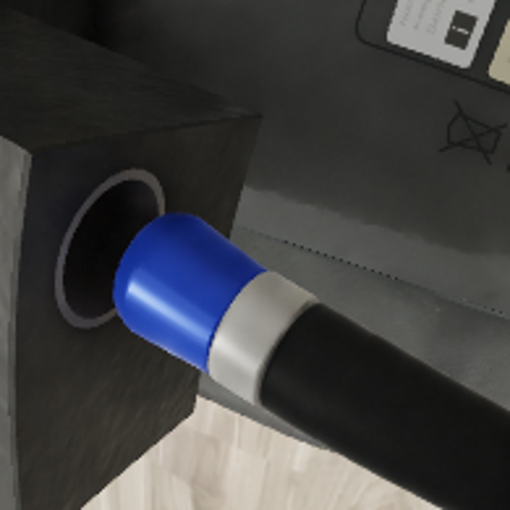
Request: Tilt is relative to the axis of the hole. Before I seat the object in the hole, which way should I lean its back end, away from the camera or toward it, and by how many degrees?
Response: Toward the camera, by 3.0 degrees.
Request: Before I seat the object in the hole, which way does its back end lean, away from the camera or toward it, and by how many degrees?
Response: Away from the camera, by 3.0 degrees.
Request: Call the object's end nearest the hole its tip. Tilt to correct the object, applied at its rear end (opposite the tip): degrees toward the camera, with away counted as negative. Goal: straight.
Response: 3.0°
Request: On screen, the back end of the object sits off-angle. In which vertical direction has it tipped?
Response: Down
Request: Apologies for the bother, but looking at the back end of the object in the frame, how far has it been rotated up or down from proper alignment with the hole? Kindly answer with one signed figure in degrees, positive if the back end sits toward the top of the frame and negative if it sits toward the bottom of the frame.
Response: -4.4°
